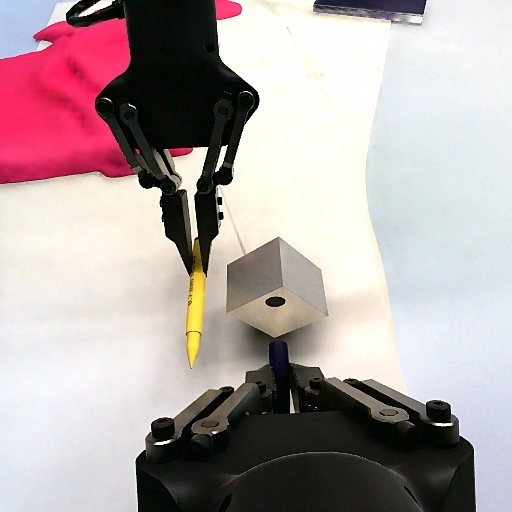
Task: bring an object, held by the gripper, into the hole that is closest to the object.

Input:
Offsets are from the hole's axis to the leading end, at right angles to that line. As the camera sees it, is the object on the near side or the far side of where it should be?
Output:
the far side
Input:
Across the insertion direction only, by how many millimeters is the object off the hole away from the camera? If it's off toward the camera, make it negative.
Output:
+3.1 mm
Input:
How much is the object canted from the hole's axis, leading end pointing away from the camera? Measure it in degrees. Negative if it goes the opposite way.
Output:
-8
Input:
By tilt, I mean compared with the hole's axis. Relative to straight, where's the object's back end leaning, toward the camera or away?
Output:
It's leaning away from the camera.
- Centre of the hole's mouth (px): (275, 301)
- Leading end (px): (277, 343)
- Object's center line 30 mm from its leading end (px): (281, 399)
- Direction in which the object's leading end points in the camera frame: [-0.04, -0.87, 0.49]
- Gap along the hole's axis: 25.5 mm
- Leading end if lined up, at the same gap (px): (278, 341)
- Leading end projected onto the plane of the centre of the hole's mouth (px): (275, 304)
